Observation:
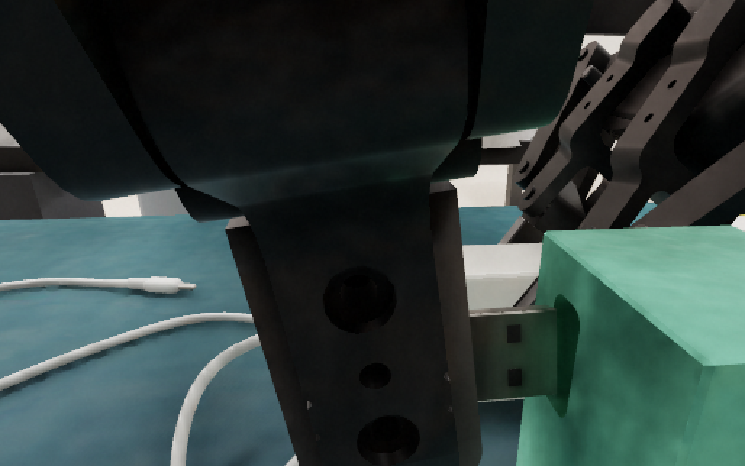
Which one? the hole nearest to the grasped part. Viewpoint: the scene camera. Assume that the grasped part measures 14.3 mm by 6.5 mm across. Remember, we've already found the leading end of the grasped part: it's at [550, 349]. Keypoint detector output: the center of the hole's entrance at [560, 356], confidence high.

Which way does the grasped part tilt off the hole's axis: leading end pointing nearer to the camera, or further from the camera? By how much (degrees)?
further, 1 deg
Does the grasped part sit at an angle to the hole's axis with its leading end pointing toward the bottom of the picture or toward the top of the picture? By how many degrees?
up, 1 deg
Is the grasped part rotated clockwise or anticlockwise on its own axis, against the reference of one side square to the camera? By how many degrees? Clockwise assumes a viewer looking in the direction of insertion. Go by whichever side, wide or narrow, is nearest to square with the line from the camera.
clockwise, 13 deg
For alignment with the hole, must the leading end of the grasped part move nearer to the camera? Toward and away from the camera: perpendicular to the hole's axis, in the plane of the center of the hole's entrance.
yes
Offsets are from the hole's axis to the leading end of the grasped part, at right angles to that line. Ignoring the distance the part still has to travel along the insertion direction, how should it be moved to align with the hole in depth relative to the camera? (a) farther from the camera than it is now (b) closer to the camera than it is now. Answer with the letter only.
b
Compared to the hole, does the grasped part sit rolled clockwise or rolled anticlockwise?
anticlockwise
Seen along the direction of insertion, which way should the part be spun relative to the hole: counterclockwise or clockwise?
It should be spun clockwise.
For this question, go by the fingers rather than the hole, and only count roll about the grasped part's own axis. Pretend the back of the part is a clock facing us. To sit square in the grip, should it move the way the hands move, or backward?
It should move the way the hands move, 17°.
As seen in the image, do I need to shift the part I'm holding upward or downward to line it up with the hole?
downward
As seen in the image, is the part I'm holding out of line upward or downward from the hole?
upward
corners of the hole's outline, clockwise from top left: [556, 288], [582, 315], [564, 425], [542, 390]
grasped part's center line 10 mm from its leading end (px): [480, 354]
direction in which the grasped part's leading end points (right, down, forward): [0.99, -0.07, 0.14]
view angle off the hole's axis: 68 deg
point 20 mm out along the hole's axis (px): [412, 365]
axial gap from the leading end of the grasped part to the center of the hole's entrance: 0 mm
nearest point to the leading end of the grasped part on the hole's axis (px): [558, 356]
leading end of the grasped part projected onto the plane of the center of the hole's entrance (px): [552, 348]
